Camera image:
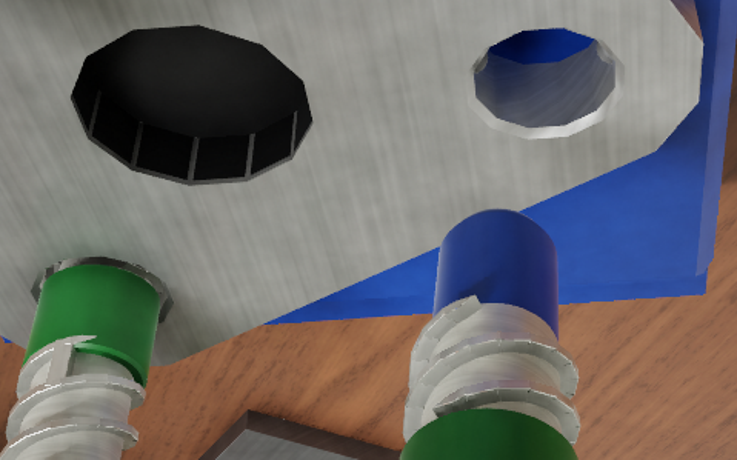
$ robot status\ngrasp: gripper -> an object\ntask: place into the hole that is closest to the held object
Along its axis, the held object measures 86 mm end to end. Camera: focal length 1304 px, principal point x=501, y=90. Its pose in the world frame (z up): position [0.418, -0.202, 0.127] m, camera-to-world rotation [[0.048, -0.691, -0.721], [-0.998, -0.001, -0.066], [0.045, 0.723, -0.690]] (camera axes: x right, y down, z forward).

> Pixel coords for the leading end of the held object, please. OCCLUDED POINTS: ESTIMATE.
x=498, y=244
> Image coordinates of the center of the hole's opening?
x=545, y=85
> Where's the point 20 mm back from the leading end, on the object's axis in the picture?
x=494, y=349
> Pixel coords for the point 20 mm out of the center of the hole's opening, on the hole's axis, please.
x=555, y=191
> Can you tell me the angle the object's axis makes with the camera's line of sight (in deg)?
39.4
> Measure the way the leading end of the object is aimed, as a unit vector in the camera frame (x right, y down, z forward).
[0.02, -0.54, 0.84]
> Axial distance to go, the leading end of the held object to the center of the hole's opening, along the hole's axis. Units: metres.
0.0262 m
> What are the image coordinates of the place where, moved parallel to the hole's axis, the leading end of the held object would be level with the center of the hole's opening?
x=491, y=103
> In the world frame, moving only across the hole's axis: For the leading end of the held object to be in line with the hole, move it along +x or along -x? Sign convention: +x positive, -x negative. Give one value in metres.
0.0039
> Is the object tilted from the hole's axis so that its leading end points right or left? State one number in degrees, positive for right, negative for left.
3.1
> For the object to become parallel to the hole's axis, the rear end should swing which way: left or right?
right
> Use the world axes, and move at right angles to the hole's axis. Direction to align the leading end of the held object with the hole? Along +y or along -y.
-y
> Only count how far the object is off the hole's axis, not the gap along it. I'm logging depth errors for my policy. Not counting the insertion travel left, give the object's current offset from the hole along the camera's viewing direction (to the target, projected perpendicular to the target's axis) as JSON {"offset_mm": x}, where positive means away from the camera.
{"offset_mm": 3.0}
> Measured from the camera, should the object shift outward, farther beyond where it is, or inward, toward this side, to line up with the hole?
Inward
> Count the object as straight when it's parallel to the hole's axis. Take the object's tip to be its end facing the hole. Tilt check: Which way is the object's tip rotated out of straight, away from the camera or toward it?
The tip is rotated 14.0° away from the camera.
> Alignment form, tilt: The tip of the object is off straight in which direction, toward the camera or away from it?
The tip is off straight by 14.0° away from the camera.
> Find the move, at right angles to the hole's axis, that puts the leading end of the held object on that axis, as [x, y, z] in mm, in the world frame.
[3.9, -7.8, 0.0]
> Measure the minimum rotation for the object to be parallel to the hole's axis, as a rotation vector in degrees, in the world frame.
[5, -14, 0]
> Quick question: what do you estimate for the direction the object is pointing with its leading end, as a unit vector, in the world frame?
[-0.23, -0.08, -0.97]
